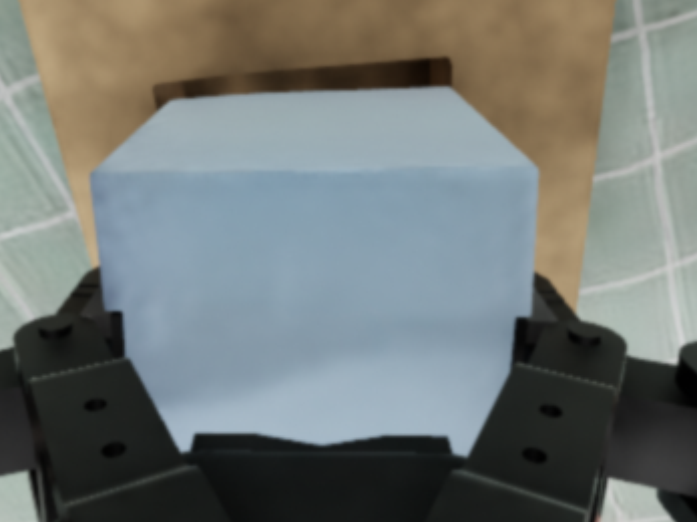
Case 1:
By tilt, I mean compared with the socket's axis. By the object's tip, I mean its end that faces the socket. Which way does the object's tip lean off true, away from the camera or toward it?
Away
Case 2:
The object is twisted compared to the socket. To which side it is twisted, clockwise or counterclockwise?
Clockwise
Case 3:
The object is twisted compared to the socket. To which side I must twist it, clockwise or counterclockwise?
Counterclockwise
